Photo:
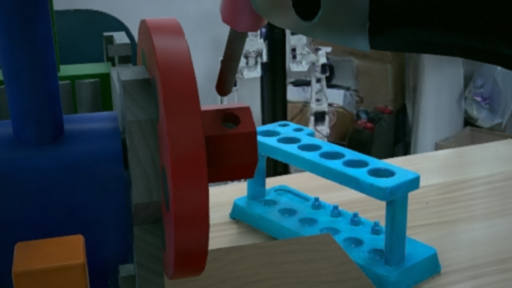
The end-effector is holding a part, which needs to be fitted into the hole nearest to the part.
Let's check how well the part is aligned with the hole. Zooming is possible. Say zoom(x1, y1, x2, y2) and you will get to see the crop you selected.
zoom(140, 30, 290, 180)
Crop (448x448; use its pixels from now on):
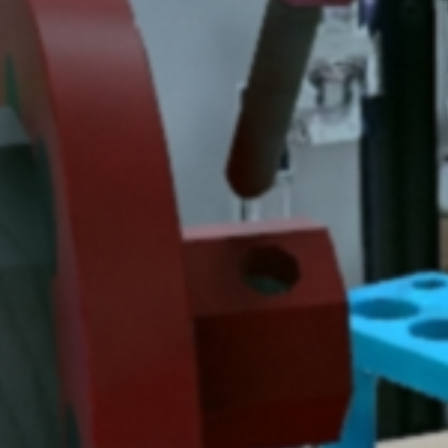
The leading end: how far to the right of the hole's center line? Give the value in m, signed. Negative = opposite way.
-0.004
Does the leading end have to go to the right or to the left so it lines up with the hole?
Right
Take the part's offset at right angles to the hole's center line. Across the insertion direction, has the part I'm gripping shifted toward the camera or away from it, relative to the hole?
It has shifted away from the camera.
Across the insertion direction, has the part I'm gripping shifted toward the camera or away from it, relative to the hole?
It has shifted away from the camera.
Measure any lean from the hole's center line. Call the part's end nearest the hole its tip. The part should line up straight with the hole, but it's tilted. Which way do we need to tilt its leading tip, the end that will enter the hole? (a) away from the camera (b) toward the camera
a
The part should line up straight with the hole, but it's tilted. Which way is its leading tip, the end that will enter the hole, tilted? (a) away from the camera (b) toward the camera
b
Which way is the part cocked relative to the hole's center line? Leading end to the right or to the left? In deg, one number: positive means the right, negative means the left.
-4
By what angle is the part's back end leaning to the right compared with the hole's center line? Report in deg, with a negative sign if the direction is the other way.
4
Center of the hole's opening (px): (269, 270)
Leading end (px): (246, 188)
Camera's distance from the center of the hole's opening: 20.3 cm
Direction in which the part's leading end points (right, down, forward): [-0.21, 0.60, 0.77]
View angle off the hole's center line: 38 deg
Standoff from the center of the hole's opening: 0.001 m
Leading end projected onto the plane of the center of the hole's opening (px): (245, 197)
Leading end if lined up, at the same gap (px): (271, 262)
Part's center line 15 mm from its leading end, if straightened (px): (263, 87)
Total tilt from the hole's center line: 5 deg
